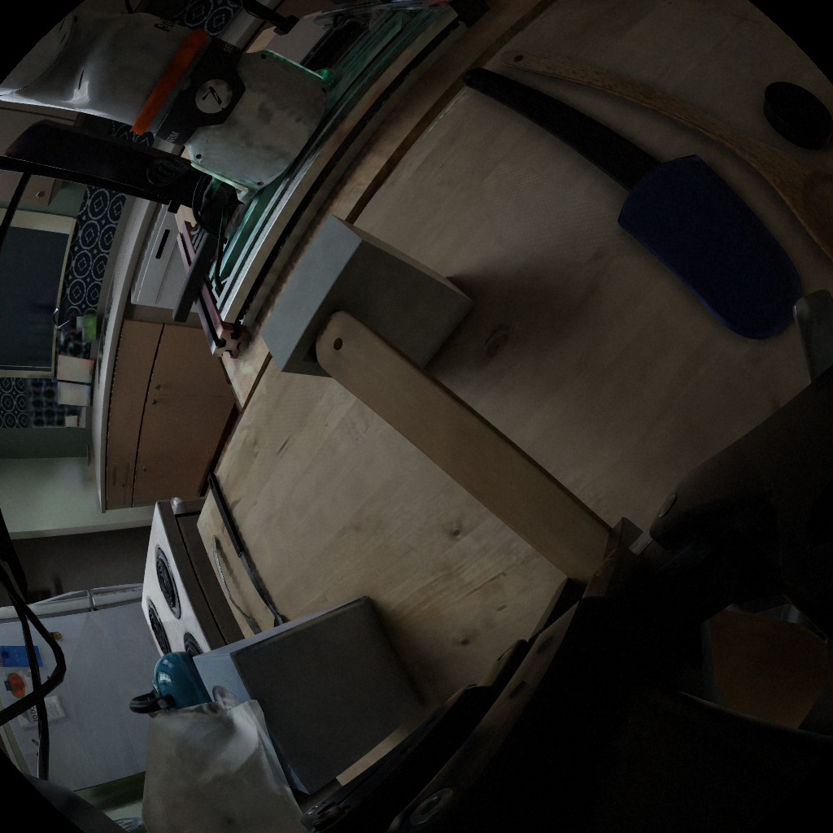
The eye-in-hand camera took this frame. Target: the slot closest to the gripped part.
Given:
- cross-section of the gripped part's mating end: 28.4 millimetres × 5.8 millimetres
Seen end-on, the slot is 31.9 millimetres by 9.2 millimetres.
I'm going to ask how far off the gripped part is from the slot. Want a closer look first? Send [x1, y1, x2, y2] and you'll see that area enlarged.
[250, 210, 510, 470]
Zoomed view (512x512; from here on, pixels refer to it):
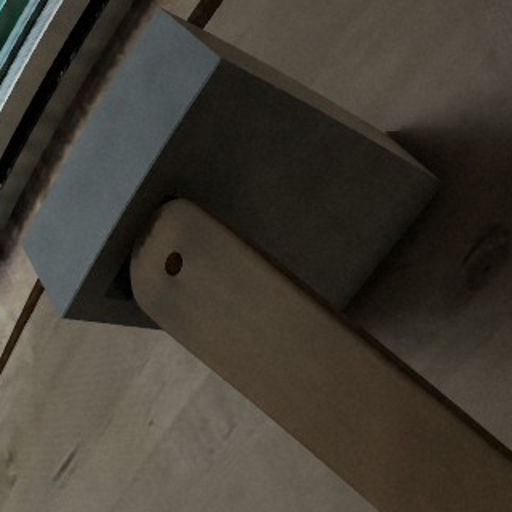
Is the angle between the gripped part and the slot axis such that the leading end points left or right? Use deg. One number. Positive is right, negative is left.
-10
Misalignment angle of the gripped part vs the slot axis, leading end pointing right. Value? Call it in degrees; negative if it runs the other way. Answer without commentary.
-10
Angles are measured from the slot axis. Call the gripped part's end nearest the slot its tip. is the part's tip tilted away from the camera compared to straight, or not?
yes
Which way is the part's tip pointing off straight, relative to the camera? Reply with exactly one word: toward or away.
away
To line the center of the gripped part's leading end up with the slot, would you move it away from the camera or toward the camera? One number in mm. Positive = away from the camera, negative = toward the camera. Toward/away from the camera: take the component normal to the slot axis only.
5.0
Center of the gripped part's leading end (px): (146, 235)
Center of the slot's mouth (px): (146, 250)
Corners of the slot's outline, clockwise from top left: (165, 193), (193, 202), (130, 301), (102, 297)
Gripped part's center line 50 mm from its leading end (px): (280, 347)
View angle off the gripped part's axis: 44 degrees
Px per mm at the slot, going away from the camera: 2.7
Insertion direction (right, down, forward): [-0.57, -0.71, 0.42]
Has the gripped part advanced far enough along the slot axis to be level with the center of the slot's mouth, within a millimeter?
Yes
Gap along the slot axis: 0.8 mm
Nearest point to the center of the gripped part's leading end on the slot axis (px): (148, 252)
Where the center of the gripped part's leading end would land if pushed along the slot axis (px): (145, 233)
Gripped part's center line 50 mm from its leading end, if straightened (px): (252, 379)
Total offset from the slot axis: 5.4 mm
